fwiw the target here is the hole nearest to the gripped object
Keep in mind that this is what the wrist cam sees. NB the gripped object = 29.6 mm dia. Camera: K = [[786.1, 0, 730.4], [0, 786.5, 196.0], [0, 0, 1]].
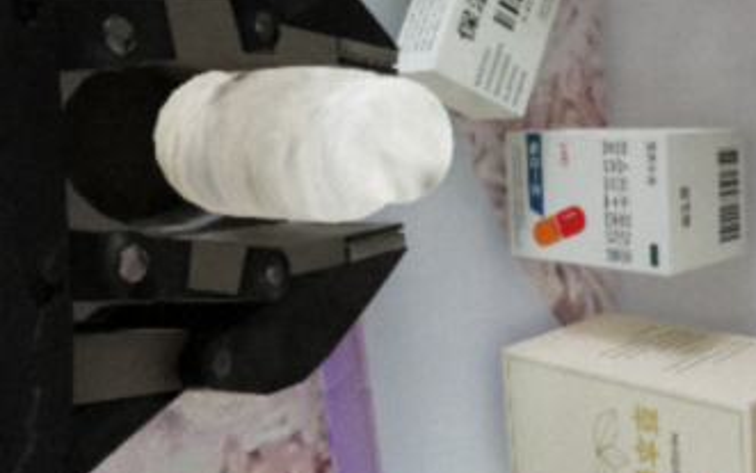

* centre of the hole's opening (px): (170, 143)
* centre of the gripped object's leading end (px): (230, 142)
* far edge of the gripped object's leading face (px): (298, 144)
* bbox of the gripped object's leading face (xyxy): [150, 72, 298, 213]
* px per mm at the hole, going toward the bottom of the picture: 5.0
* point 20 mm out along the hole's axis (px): (207, 144)
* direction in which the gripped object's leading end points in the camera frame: [-0.87, -0.03, 0.50]
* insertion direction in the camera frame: [-0.79, -0.05, 0.62]
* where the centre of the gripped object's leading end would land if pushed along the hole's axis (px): (223, 142)

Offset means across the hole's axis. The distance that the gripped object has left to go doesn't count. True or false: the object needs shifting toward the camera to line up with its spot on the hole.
True

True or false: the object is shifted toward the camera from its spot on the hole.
False

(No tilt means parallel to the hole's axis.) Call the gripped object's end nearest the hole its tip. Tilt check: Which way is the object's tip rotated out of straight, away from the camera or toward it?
The tip is rotated 8° toward the camera.

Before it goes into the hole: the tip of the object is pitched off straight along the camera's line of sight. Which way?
Toward the lens
